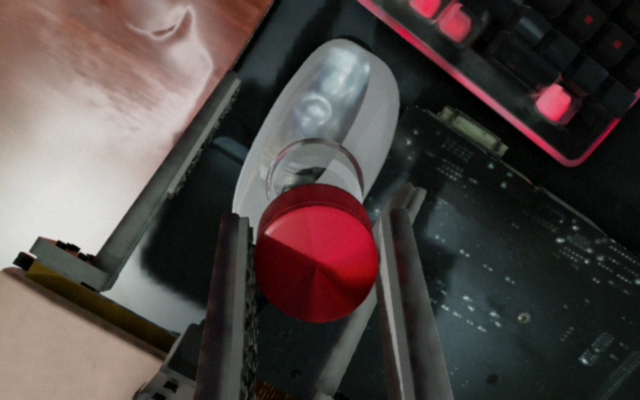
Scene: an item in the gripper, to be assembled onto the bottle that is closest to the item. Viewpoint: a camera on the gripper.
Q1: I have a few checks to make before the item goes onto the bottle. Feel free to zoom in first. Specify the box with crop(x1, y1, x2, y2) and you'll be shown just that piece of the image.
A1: crop(120, 80, 380, 340)
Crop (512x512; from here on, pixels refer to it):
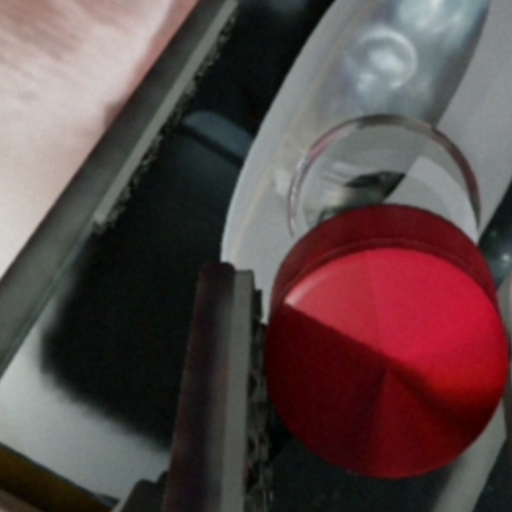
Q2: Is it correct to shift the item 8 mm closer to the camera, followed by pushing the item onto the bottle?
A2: No. Tilt the item's rear end 3.0° closer to the camera, pivoting on its leading end. Then make that move, and push it straight on.
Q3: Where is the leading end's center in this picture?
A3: (385, 314)
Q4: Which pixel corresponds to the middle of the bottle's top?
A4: (385, 240)
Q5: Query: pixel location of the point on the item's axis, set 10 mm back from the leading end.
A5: (386, 342)
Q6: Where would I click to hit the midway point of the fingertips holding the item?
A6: (384, 327)
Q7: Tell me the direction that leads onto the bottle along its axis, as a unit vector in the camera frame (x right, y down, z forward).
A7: [-0.01, -0.25, 0.97]
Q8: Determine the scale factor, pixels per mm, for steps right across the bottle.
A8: 7.4
